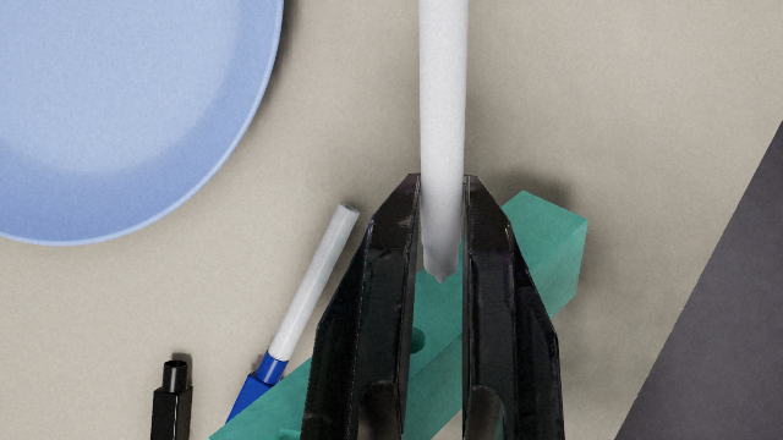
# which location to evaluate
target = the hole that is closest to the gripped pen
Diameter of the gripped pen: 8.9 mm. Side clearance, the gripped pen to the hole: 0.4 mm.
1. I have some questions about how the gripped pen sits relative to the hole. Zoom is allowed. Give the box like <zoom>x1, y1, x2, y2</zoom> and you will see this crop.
<zoom>290, 180, 520, 410</zoom>
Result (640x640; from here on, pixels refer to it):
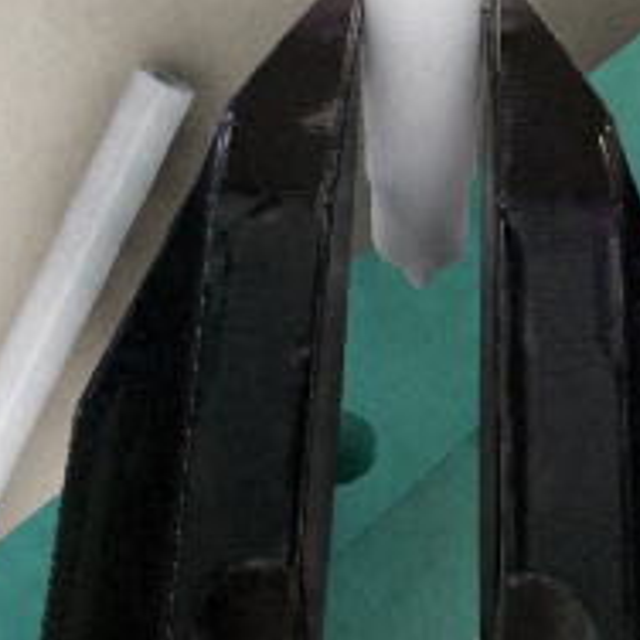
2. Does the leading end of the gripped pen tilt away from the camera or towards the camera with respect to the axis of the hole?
away
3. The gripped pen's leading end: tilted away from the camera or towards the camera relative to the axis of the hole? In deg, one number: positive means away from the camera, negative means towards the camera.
4
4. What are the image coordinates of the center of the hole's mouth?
[326, 446]
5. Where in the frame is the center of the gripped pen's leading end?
[420, 283]
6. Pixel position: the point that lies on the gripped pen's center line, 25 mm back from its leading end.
[422, 64]
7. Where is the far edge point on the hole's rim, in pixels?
[326, 407]
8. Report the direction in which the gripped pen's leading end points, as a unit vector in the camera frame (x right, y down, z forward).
[0.04, 0.74, 0.67]
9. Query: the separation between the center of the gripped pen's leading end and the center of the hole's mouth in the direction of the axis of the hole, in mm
20.6 mm
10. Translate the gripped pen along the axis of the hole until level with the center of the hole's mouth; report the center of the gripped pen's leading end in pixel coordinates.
[419, 446]
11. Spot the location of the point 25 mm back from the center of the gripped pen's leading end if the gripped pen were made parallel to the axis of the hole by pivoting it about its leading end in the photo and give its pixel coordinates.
[421, 50]
